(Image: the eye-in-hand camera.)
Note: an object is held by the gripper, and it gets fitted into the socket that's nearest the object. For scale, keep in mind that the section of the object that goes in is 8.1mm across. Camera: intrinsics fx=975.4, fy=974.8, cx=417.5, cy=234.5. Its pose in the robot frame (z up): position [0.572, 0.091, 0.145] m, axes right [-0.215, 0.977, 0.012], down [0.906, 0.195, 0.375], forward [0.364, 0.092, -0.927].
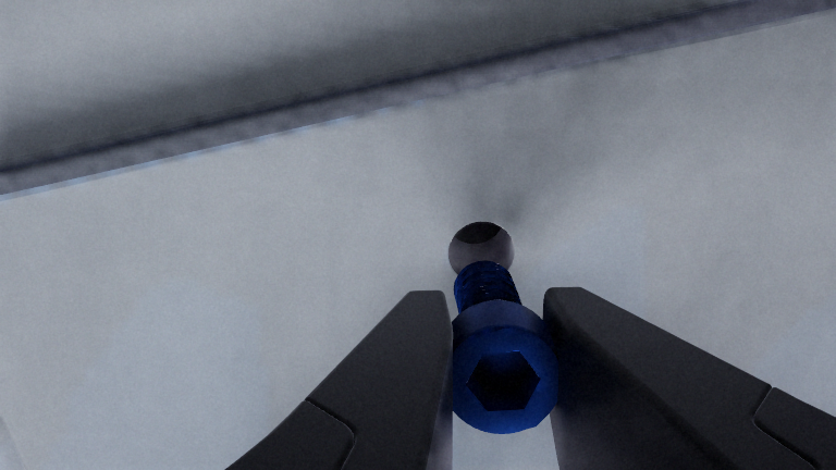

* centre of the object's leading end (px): (483, 287)
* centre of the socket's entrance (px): (481, 252)
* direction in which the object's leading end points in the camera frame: [-0.01, -0.29, 0.96]
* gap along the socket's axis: 0.0078 m
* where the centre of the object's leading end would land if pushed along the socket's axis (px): (479, 263)
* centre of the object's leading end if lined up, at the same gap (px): (485, 276)
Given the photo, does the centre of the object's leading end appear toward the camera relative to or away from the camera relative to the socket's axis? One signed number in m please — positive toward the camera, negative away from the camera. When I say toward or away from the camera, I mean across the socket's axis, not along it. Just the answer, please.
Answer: -0.0016
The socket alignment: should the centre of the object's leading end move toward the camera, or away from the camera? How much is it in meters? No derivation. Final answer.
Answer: toward, 0.0016 m
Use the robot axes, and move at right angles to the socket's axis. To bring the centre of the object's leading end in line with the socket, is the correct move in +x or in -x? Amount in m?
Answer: -x, 0.0016 m
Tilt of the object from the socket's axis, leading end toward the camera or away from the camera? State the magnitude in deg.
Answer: away, 5 degrees
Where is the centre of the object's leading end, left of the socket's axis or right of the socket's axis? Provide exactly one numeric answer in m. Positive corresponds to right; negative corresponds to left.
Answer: -0.0005
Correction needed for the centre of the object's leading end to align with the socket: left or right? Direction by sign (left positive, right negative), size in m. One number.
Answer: -0.0005
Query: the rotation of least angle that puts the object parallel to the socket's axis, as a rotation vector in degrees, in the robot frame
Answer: [-1, 5, 0]
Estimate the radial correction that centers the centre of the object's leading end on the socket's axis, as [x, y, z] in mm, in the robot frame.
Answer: [-1.6, -0.1, 0.0]
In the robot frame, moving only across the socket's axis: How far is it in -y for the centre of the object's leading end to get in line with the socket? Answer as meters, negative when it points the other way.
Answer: 0.0001
